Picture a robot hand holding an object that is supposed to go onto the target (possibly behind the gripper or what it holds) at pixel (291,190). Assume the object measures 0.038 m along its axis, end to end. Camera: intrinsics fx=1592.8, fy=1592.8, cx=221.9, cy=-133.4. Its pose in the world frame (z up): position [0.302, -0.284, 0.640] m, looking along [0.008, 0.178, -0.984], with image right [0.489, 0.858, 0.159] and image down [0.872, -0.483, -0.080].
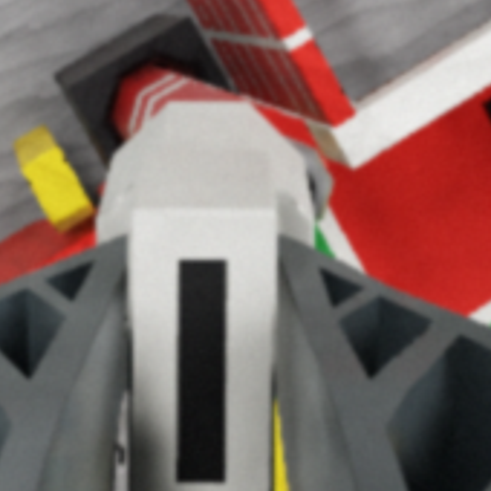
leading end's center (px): [207, 194]
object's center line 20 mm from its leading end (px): [205, 273]
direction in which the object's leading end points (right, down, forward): [0.00, -0.08, 1.00]
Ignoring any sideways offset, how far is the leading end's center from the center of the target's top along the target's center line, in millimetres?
Hard to tell when looking along the axis: about 0 to 7 mm. A side view would help.
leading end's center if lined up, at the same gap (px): [295, 192]
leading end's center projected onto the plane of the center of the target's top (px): [204, 191]
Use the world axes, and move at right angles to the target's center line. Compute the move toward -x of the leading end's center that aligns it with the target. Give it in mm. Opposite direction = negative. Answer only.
-3.8
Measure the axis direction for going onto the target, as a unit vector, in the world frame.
[0.00, 0.00, -1.00]
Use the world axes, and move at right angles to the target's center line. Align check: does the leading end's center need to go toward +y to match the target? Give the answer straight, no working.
yes
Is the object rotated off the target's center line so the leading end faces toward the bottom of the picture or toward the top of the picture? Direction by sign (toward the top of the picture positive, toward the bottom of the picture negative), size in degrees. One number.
9
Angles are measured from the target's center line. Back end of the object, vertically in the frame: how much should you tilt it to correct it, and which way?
9°, up
